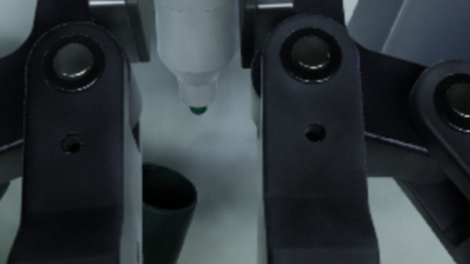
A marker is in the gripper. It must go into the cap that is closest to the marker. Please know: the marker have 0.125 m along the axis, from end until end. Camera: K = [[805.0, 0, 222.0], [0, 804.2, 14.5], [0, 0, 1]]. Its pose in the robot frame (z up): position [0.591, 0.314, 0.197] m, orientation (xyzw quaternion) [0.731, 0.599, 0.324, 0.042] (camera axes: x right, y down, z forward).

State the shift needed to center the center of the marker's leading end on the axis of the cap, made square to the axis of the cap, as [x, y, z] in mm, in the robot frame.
[-1.4, -3.1, 0.9]
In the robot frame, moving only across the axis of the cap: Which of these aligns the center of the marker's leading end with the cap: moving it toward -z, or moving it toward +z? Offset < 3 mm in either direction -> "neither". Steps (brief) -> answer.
Move to the right ≈ -2.4 mm, along [0.34, 0.76, 0.55]
Move away from the viewer ≈ -2.6 mm, along [0.23, 0.50, -0.83]
z: -2.4 × 0.55 + -2.6 × -0.83 = 0.8 mm
Answer: neither
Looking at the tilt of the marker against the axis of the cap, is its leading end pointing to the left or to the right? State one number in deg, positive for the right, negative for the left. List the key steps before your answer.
Leading end at (198,112)
20 mm back along its center line: (196,31)
If it were straight, that would be at (229,25)
The difference has a component of 28.3 px to the left
At about 5.2 px/mm, that's 28.3 / 5.2 = 5.4 mm
Its back end leans asin(5.4 / 20) = 16° that way, so its leading end points to the right
Answer: 16
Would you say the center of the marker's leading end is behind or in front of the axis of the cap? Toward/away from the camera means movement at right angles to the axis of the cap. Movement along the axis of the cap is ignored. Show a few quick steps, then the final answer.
Leading end at (198,112), cap at (160,186)
Gap along the axis ≈ 17.9 mm
Pushed straight in, it lands at (173,184)
Its miss has a component of 6.9 px away from the viewer
Scale that way ≈ 2.61 px/mm
Offset = 6.9 / 2.61 = 2.6 mm
Answer: behind
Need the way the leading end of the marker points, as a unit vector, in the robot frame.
[1.00, -0.04, -0.06]
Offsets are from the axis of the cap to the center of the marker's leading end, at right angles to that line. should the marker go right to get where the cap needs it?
no
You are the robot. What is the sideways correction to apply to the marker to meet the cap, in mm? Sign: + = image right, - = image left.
-2.4 mm
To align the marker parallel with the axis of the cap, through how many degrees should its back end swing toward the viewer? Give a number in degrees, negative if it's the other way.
-16
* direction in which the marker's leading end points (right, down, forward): [0.00, 0.83, 0.56]
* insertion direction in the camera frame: [-0.31, 0.89, 0.34]
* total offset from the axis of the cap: 3.5 mm
